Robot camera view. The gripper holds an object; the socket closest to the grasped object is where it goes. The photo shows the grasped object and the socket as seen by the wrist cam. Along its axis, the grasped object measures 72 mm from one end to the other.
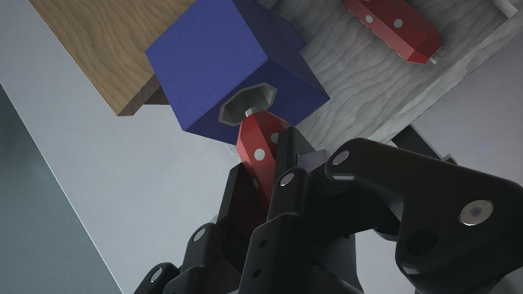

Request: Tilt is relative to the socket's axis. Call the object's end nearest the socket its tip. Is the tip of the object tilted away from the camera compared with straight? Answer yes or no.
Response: no
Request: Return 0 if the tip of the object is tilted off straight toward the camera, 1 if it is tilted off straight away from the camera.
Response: 0
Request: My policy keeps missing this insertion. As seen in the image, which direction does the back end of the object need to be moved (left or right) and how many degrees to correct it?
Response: Right, 4 degrees
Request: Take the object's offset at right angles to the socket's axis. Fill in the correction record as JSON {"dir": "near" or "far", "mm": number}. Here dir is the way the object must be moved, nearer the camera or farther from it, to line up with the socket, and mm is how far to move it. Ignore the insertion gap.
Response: {"dir": "far", "mm": 2.9}
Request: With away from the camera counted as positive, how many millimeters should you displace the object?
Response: 2.9 mm
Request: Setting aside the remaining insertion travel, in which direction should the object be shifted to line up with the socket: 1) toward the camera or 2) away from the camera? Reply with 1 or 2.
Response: 2
